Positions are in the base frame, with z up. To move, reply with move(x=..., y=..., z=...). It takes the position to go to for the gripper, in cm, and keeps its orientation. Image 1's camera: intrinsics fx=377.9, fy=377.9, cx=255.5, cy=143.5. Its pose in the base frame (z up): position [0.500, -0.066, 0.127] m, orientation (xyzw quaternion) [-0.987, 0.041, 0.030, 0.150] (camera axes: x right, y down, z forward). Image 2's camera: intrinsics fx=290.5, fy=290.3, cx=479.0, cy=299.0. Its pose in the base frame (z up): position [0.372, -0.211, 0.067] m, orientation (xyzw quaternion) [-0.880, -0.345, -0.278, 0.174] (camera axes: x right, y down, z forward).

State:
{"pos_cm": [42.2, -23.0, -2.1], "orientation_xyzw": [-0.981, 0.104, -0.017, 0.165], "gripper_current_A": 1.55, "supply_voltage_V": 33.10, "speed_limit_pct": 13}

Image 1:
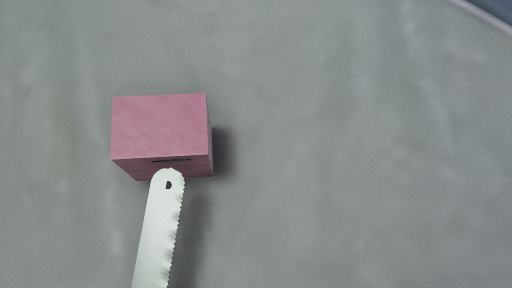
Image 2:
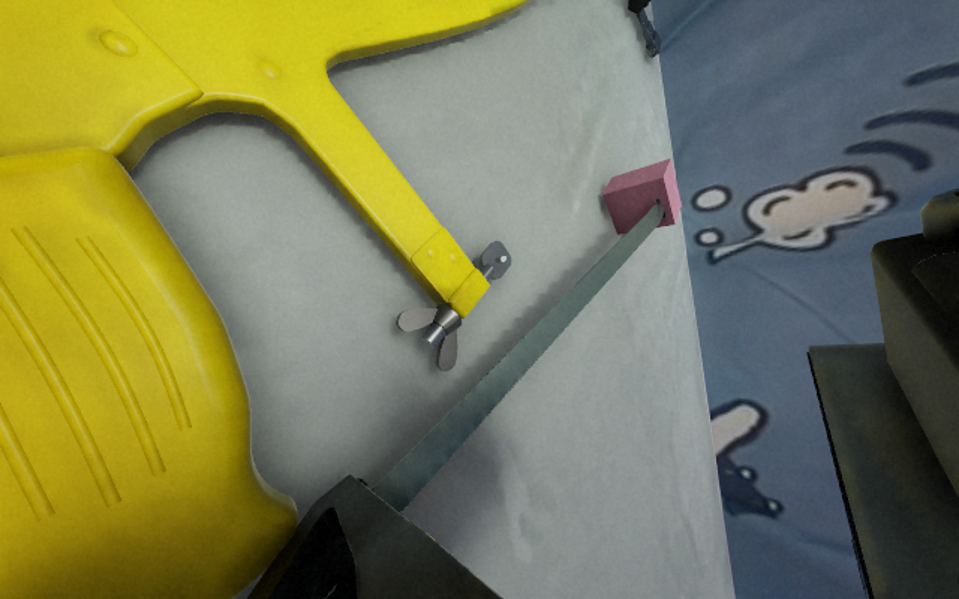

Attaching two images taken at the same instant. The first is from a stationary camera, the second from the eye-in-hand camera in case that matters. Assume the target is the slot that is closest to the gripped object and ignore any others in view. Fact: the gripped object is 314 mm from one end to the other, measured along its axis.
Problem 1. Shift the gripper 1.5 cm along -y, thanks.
move(x=42.2, y=-24.5, z=-2.1)
